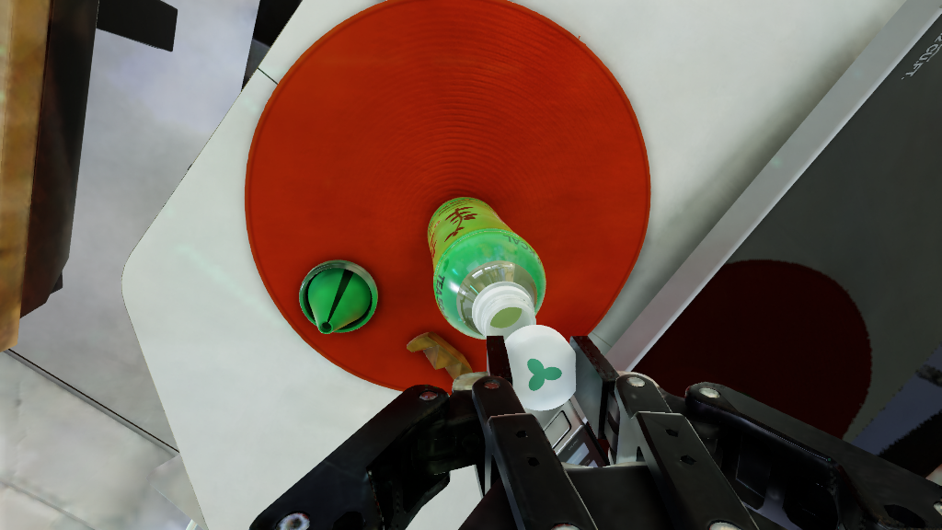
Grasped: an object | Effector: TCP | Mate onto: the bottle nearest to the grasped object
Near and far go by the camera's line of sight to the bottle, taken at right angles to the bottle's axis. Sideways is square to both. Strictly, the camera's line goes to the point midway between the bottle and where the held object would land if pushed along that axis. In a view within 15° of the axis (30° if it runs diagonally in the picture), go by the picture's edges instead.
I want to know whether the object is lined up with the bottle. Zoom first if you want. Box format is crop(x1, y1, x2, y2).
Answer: crop(460, 250, 620, 410)
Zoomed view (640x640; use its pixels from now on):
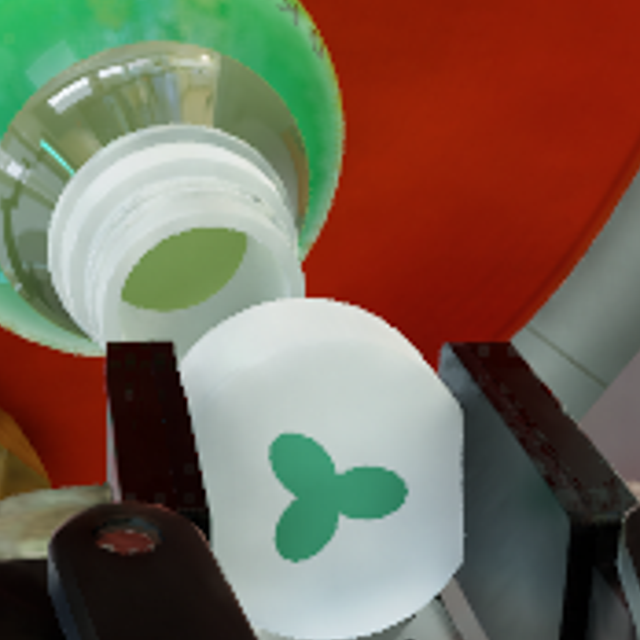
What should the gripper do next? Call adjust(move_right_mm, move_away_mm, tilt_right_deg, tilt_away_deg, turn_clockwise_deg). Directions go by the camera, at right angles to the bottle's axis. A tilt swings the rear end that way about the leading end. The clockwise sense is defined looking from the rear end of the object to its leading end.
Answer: adjust(-2.9, -3.0, 1, 13, 0)
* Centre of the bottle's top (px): (204,308)
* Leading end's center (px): (299,437)
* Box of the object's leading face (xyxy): [154, 295, 444, 576]
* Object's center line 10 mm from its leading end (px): (316,471)
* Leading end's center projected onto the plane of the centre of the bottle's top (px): (235,317)
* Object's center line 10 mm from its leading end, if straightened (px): (327,489)
